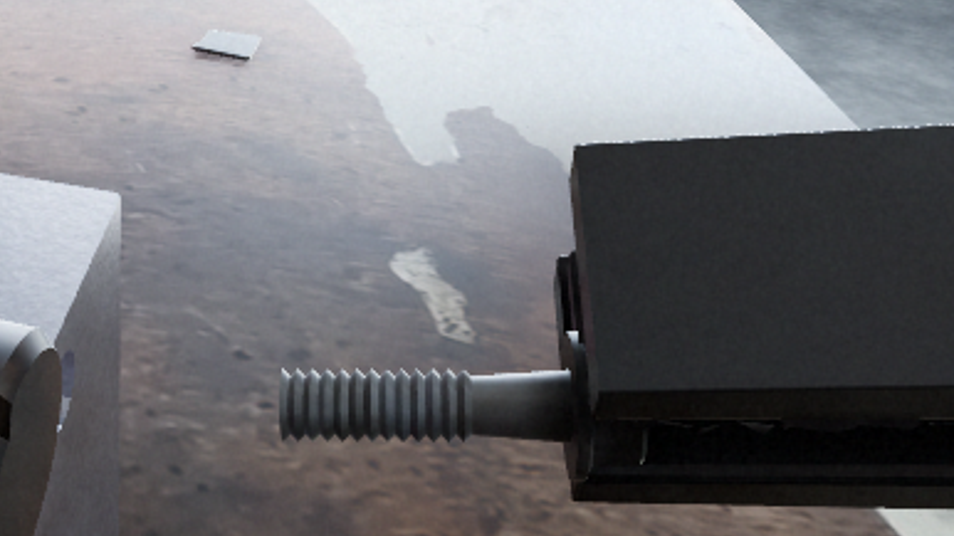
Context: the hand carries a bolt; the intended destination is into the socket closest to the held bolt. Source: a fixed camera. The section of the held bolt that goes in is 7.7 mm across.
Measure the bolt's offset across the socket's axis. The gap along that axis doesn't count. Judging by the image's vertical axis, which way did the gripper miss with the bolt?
Up
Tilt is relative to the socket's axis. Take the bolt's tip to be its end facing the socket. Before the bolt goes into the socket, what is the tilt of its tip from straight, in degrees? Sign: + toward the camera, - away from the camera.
-4°
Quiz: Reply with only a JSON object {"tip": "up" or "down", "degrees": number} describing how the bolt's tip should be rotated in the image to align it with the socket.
{"tip": "up", "degrees": 10}
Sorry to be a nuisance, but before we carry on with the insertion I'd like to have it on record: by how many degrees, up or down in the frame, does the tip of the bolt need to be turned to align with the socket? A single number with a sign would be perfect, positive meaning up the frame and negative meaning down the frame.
+10°
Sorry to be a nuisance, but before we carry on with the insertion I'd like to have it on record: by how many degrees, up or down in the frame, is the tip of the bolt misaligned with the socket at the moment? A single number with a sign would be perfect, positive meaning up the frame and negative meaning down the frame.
-10°
